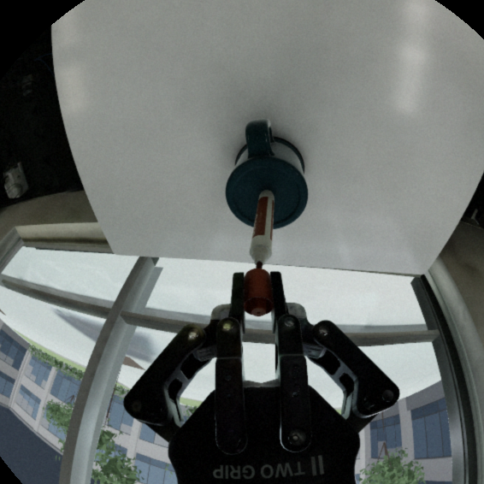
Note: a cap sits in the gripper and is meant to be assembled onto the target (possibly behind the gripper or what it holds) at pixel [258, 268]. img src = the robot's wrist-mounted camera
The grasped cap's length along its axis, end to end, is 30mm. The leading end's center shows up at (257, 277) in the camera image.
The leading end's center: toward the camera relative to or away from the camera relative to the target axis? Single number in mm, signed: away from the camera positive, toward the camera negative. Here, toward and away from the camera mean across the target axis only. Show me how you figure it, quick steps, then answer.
Leading end at (257, 277), target at (258, 268)
Gap along the axis ≈ 9.8 mm
Pushed straight on, it lands at (258, 267)
Its miss has a component of 1.4 px toward the camera
Scale that way ≈ 0.94 px/mm
Offset = 1.4 / 0.94 = 1.5 mm
Answer: -1.5
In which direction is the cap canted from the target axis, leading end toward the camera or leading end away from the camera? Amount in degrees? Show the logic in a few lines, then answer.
If it were straight, the cap would be seen about 49° from end-on
It's seen about 44° from end-on
Its back end leans 49 - 44 = 5° toward the camera, so its leading end points away from the camera
Answer: away, 5 degrees
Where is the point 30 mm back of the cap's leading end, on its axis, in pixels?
(258, 312)
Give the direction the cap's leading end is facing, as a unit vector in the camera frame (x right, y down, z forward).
[-0.03, -0.67, 0.74]
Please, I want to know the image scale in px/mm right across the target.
1.4
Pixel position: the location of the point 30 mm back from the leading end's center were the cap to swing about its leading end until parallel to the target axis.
(253, 314)
